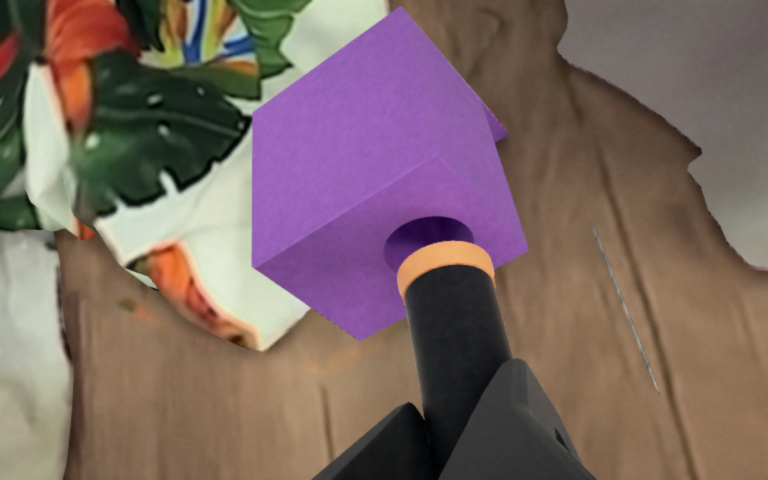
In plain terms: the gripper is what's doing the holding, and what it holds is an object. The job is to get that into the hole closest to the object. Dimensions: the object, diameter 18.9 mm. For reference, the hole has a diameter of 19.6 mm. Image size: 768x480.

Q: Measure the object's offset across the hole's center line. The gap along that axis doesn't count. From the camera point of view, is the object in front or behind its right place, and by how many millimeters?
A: In front, 6 mm
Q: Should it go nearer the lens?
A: No
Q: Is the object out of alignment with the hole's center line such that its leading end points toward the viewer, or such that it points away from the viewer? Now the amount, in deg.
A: 1 deg toward
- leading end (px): [444, 271]
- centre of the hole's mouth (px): [428, 248]
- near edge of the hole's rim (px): [422, 217]
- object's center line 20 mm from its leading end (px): [462, 355]
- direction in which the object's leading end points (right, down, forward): [-0.12, -0.73, 0.67]
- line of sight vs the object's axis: 51 deg
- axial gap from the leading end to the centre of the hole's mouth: 12 mm
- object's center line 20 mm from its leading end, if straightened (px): [462, 354]
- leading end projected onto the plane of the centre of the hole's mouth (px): [435, 229]
